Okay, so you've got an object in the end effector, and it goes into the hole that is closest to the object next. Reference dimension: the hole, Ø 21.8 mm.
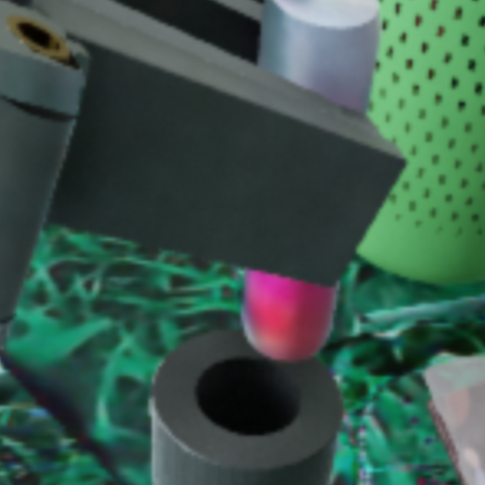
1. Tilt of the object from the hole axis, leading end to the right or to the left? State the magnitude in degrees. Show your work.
Leading end at (285, 333)
50 mm back along its center line: (316, 64)
If it were straight, that would be at (319, 65)
The difference has a component of 2.5 px to the left
At about 6.52 px/mm, that's 2.5 / 6.52 = 0.4 mm
Its tail end leans asin(0.4 / 50) = 0° that way
=> 0°
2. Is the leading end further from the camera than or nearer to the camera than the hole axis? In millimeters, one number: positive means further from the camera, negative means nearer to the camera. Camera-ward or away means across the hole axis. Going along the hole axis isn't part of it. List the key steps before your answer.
Leading end at (285, 333), hole at (249, 395)
Gap along the axis ≈ 8.3 mm
Pushed straight in, it lands at (281, 366)
Its miss has a component of 34.0 px further from the camera
Scale that way ≈ 3.45 px/mm
Offset = 34.0 / 3.45 = 9.9 mm
=> 9.9
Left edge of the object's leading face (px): (243, 327)
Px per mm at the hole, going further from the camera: 3.5
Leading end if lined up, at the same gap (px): (252, 363)
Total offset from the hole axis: 11.5 mm
